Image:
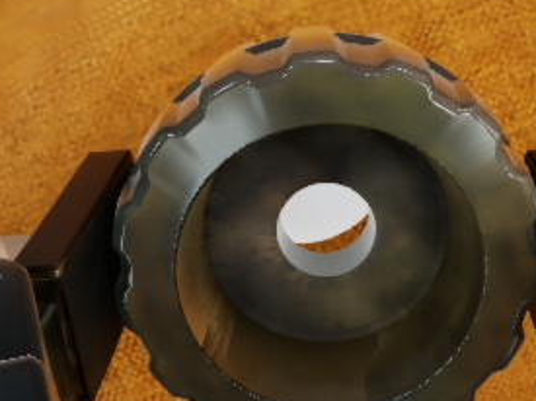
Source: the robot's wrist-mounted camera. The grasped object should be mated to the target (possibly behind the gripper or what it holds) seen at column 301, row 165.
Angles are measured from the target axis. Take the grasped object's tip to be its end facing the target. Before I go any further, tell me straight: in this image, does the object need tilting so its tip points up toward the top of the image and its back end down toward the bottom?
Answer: No

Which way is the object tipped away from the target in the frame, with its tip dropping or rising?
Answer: rising

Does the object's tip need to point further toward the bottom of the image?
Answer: Yes

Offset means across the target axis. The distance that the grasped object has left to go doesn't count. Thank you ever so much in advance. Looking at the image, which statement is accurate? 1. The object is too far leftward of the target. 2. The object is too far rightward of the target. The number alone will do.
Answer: 2

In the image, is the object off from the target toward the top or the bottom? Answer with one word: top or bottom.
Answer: bottom

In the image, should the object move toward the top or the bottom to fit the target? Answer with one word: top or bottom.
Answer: top
